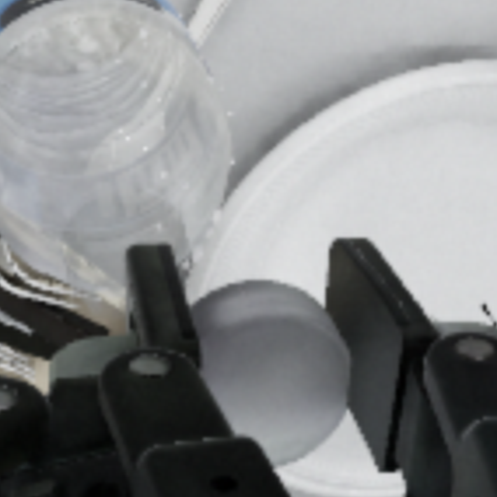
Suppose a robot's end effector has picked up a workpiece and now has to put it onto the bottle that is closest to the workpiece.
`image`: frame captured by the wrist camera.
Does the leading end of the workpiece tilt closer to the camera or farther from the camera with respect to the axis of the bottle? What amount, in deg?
7.3° farther

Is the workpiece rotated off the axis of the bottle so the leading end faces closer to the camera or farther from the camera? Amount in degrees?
7.3° farther

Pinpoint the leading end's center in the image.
(248, 357)

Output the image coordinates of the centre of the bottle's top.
(129, 269)

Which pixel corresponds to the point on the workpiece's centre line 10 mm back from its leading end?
(261, 390)

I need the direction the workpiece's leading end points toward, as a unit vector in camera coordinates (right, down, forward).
[-0.05, -0.36, 0.93]

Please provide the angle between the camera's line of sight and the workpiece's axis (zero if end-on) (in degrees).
33.3

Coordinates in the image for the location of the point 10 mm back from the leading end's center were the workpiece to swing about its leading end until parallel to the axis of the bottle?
(262, 397)

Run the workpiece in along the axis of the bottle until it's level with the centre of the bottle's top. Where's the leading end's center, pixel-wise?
(204, 242)
